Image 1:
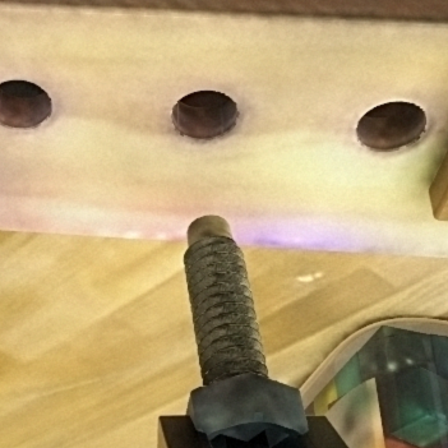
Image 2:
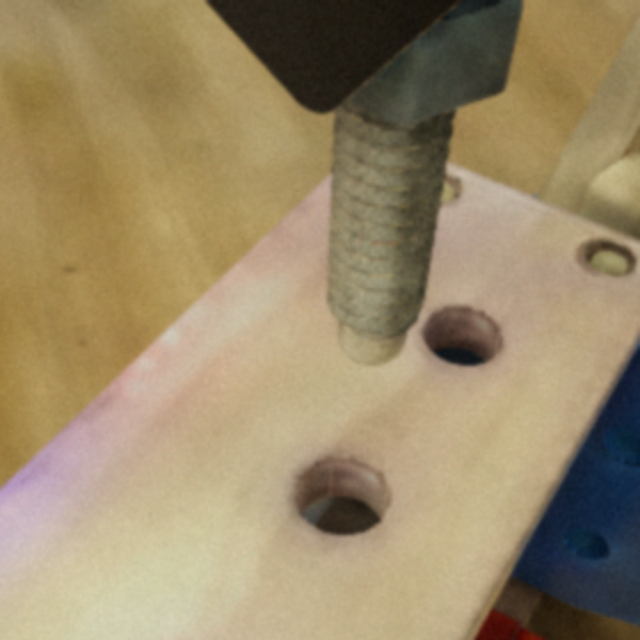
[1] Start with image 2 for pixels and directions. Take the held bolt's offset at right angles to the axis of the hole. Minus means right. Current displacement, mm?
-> -2 mm
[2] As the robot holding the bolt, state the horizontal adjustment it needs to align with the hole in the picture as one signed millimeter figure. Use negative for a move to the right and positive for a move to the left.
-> +2 mm
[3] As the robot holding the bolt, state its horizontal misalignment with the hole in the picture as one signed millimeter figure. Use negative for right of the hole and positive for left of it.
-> -2 mm
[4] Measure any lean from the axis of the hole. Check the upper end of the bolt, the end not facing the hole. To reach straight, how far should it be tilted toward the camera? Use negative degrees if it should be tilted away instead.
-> -6°
